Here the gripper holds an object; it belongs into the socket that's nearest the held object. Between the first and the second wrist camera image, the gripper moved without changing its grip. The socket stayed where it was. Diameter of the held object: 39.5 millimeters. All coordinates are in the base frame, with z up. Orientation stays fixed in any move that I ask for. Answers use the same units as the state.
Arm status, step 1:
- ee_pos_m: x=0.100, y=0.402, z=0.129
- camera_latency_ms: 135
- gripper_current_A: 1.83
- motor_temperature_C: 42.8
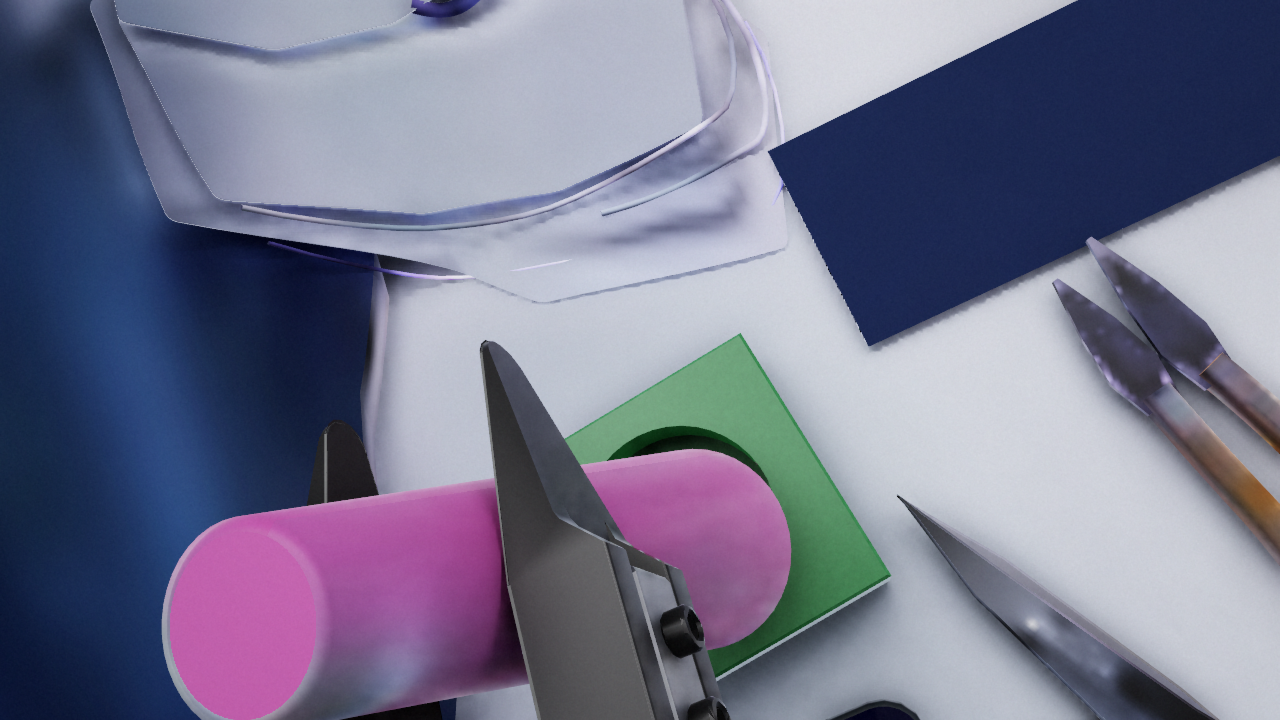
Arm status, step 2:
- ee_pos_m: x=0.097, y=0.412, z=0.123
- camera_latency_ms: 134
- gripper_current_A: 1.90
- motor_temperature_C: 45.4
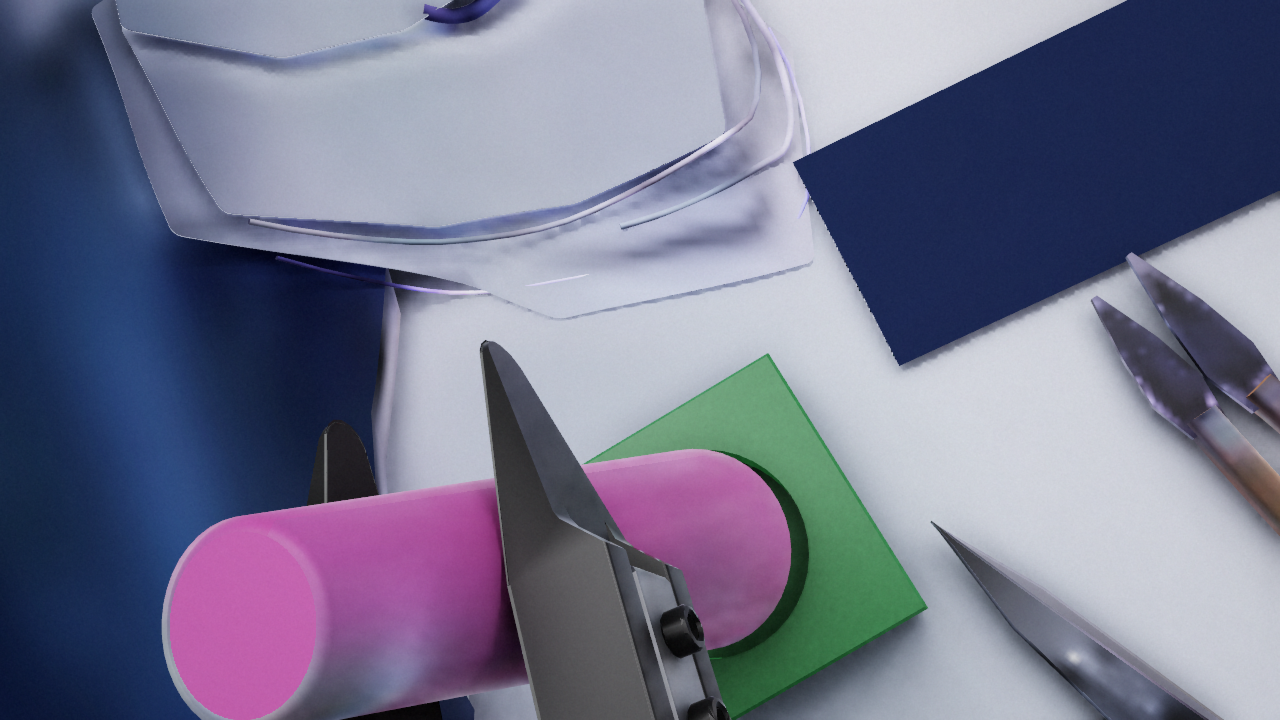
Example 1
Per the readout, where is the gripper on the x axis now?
0.097 m

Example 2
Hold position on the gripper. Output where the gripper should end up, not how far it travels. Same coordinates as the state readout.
x=0.097, y=0.412, z=0.123

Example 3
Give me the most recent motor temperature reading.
45.4 C
